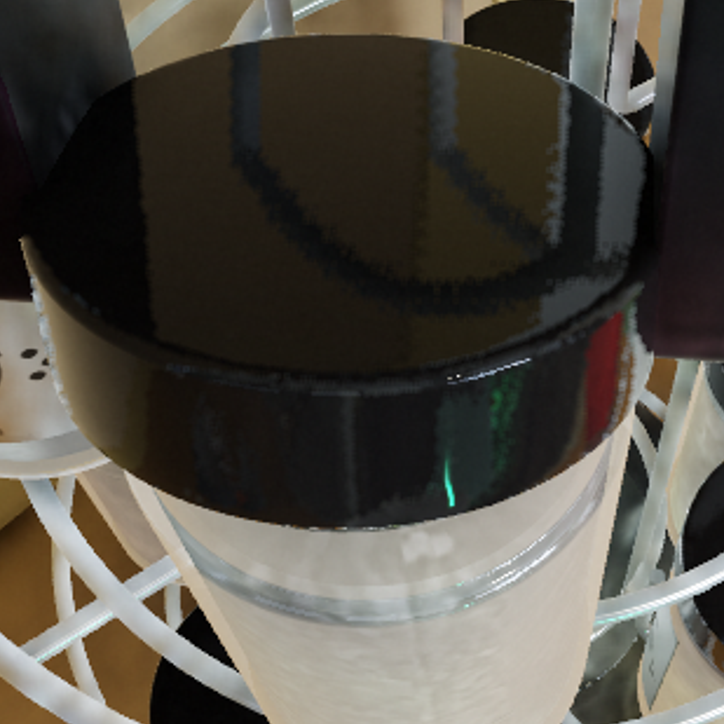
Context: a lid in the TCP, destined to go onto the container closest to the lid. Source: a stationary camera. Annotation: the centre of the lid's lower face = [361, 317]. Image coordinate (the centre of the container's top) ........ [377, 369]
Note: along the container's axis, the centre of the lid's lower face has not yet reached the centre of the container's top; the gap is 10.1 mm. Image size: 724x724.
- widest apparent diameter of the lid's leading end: 605 px
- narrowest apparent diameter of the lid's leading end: 370 px
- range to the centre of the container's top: 11.7 cm
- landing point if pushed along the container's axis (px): [372, 378]

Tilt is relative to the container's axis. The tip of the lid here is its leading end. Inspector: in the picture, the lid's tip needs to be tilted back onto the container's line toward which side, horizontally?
Right

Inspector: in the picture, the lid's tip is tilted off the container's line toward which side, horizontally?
Left

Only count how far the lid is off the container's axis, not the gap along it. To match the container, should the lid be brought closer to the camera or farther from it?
Farther

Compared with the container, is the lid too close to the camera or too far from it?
Too close

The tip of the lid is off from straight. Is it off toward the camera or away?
toward

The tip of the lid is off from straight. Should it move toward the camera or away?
away
